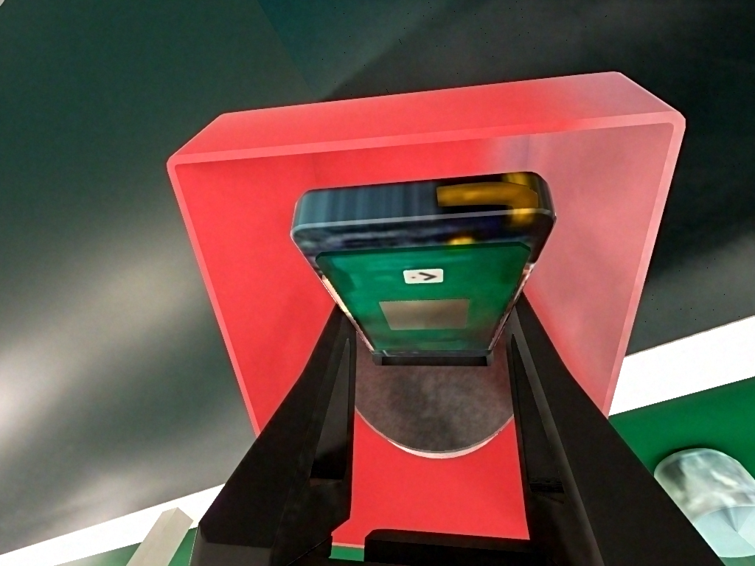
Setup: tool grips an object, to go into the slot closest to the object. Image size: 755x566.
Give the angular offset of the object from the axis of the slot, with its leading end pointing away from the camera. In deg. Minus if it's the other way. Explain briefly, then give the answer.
If it were straight, the object would be seen about 19° from end-on
It's seen about 16° from end-on
Its back end leans 19 - 16 = 3° toward the camera, so its leading end points away from the camera
Answer: 3
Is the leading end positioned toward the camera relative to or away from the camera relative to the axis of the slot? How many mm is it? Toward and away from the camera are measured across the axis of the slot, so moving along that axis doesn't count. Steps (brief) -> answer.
Leading end at [430, 345], slot at [431, 348]
Gap along the axis ≈ 6.0 mm
Pushed straight in, it lands at [430, 349]
Its miss has a component of 1.0 px toward the camera
Scale that way ≈ 1.92 px/mm
Offset = 1.0 / 1.92 = 0.5 mm
Answer: toward, 0.5 mm
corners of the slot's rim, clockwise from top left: [374, 333], [490, 331], [494, 366], [372, 365]
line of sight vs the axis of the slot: 19°
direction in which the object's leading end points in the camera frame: [0.16, 0.43, 0.89]
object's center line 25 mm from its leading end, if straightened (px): [427, 326]
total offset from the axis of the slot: 0.6 mm
